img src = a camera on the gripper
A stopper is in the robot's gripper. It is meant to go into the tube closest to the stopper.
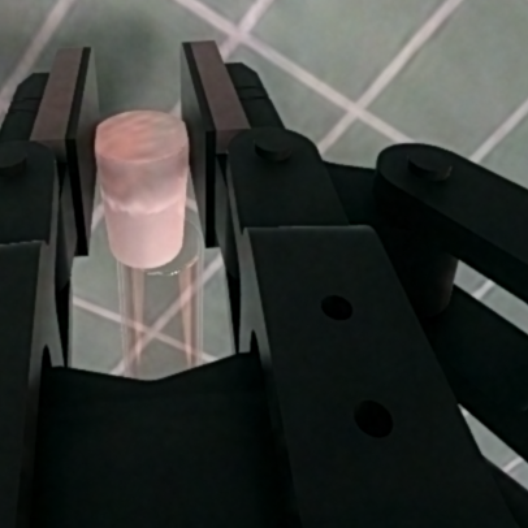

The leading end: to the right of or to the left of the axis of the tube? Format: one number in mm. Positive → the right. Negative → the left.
-3.1
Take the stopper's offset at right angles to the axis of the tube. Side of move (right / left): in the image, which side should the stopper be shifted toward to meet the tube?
Right
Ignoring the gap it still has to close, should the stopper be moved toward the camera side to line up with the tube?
No
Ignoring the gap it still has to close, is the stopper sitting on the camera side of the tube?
Yes
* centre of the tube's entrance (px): (159, 241)
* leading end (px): (146, 243)
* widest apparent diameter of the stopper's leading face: 73 px
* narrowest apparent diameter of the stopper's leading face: 51 px
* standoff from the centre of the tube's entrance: 2.3 mm
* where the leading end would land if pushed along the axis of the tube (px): (146, 251)
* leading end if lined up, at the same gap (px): (159, 233)
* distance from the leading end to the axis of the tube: 4.4 mm
